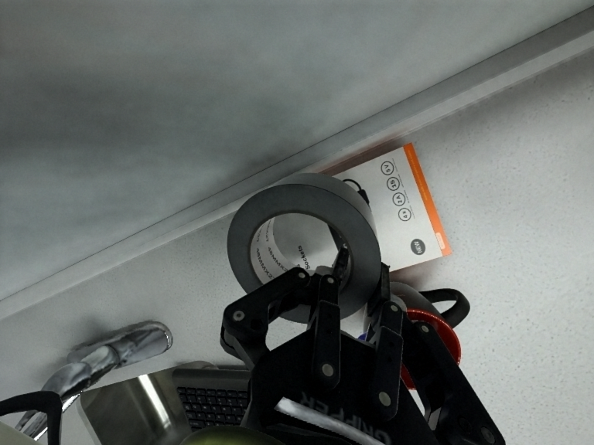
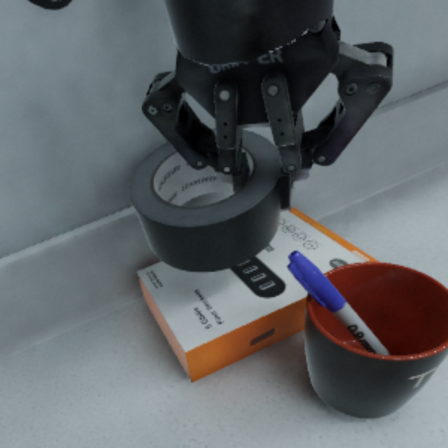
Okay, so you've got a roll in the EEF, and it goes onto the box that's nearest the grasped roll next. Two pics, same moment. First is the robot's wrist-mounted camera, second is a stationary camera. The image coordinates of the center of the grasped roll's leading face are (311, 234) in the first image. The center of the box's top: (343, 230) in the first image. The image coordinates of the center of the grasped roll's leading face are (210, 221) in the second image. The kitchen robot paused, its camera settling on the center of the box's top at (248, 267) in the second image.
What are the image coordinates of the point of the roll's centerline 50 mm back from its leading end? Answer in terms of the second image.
(202, 172)
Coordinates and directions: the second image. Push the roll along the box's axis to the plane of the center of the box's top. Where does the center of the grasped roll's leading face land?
(217, 268)
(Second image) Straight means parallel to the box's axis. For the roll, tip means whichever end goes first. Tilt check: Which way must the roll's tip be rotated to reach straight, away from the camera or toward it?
The tip must be rotated 11° toward the camera.
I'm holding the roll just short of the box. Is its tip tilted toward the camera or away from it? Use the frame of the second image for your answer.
Away from the camera.
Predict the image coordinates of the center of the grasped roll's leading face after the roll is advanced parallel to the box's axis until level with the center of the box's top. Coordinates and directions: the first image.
(318, 225)
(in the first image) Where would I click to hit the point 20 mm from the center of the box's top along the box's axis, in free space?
(343, 234)
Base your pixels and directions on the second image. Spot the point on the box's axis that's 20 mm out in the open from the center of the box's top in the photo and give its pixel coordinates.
(247, 250)
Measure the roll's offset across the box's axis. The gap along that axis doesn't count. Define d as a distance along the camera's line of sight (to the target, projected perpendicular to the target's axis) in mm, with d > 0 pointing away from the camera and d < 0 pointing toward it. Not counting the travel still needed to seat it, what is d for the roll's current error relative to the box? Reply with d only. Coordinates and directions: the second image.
3
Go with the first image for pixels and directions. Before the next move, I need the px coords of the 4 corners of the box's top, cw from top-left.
(250, 210), (412, 141), (452, 254), (289, 301)
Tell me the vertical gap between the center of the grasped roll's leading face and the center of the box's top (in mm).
54 mm
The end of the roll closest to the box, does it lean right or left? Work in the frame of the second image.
It leans right.
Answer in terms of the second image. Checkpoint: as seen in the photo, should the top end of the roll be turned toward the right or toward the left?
right
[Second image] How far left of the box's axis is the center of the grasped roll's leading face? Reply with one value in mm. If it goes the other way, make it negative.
30
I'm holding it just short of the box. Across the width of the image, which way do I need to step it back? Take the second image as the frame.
To the right.
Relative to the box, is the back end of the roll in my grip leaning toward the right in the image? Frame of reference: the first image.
No
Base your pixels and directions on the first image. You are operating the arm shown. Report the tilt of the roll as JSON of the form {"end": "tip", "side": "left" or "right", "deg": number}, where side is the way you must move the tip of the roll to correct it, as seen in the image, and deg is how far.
{"end": "tip", "side": "left", "deg": 2}
